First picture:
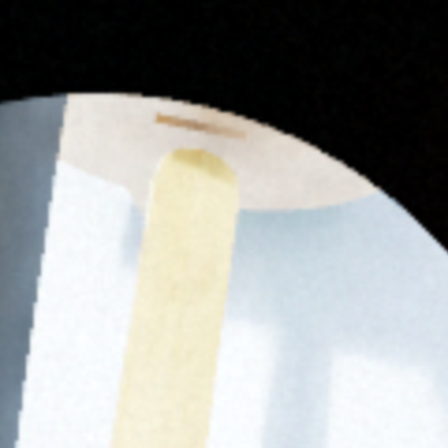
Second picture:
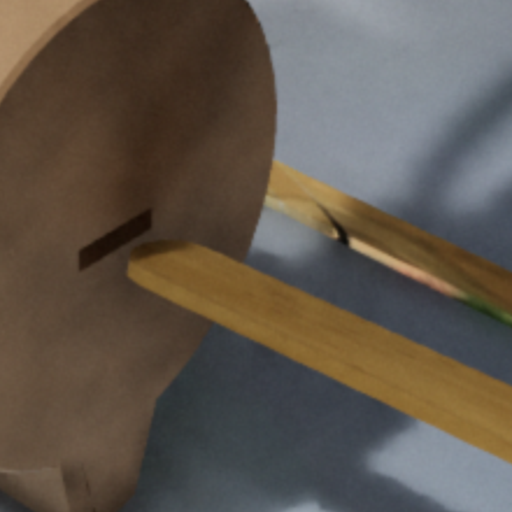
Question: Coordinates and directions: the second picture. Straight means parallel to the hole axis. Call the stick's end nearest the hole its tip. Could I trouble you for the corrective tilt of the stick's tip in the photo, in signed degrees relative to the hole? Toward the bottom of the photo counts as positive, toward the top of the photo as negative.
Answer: -2.3°
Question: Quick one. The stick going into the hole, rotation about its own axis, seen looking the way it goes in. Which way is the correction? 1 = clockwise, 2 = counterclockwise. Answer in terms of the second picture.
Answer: 2
